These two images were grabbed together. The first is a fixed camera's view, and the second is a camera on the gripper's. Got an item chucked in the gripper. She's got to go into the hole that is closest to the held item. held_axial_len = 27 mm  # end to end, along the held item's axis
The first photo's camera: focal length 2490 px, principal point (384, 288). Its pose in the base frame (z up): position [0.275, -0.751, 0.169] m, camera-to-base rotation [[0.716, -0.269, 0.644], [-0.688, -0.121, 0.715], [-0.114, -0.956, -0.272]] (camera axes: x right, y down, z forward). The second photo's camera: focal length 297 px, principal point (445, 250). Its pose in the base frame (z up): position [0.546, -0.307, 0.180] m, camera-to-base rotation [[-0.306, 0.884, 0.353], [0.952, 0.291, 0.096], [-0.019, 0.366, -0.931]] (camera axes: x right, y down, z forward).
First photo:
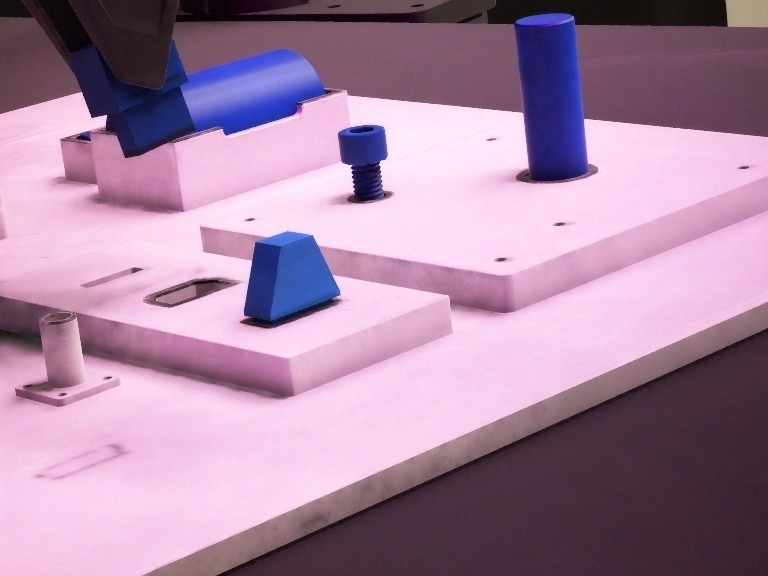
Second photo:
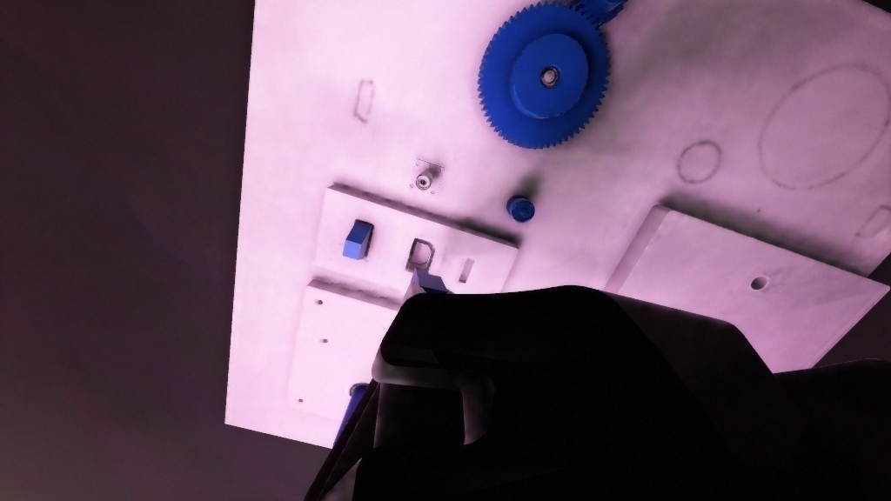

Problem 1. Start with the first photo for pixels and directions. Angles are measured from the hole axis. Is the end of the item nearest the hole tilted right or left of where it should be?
right
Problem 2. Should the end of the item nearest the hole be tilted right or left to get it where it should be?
left
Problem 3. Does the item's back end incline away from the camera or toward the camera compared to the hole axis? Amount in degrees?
away, 5 degrees
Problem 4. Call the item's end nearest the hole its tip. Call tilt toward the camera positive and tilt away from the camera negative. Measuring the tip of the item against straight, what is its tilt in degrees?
+5°
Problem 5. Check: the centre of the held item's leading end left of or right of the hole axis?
left
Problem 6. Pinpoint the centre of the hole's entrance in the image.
(188, 290)
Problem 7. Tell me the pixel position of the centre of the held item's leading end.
(157, 144)
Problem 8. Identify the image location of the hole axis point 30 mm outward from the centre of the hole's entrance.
(171, 166)
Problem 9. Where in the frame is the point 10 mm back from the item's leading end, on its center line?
(141, 104)
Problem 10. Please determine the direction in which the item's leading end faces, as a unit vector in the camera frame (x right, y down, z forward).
[0.33, 0.92, 0.20]
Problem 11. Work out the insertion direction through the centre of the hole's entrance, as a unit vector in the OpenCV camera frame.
[0.11, 0.96, 0.27]
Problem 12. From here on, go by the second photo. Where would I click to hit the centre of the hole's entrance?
(420, 257)
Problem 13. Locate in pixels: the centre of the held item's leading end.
(419, 284)
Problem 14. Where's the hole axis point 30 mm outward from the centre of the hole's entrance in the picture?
(415, 280)
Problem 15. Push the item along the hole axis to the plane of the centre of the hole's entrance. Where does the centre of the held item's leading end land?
(425, 256)
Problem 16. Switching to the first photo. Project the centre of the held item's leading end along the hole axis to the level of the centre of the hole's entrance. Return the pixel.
(178, 291)
